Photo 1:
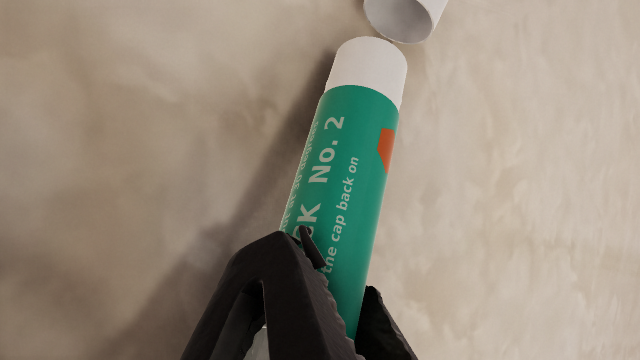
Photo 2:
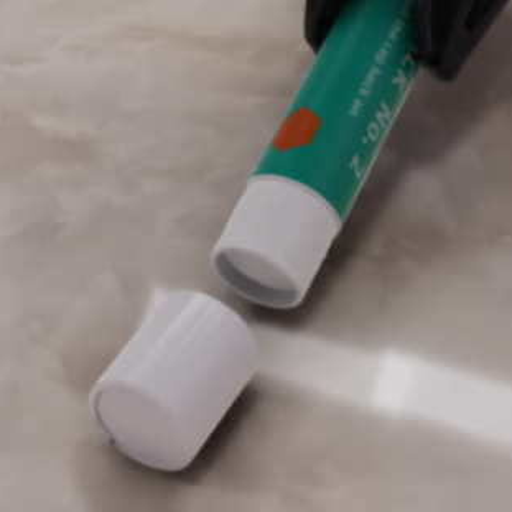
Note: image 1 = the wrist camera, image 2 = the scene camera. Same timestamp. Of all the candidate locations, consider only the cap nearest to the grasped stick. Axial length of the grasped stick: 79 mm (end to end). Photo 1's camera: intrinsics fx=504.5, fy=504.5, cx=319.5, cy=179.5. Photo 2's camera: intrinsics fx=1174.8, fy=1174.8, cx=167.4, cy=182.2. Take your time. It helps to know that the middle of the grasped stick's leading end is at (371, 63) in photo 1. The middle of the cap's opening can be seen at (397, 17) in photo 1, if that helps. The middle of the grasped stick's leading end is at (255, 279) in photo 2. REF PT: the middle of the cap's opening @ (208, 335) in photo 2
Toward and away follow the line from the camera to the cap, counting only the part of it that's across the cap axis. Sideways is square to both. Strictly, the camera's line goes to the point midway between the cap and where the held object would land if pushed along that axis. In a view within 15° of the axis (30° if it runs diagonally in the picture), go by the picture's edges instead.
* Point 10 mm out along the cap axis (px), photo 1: (382, 47)
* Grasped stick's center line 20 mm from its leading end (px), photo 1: (354, 127)
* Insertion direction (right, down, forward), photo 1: [0.44, -0.84, 0.31]
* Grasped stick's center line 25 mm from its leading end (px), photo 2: (311, 171)
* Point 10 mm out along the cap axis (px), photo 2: (236, 298)
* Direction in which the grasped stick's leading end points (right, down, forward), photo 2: [-0.45, 0.76, -0.47]
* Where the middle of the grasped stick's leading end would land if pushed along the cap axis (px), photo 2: (211, 337)
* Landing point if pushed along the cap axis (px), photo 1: (396, 16)
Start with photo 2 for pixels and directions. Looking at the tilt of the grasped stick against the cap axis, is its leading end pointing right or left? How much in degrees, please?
8 degrees right
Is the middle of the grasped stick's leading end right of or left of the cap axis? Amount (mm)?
1 mm right
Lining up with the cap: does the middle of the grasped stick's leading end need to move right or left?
Left
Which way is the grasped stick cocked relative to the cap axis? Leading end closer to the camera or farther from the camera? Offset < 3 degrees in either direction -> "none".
Farther
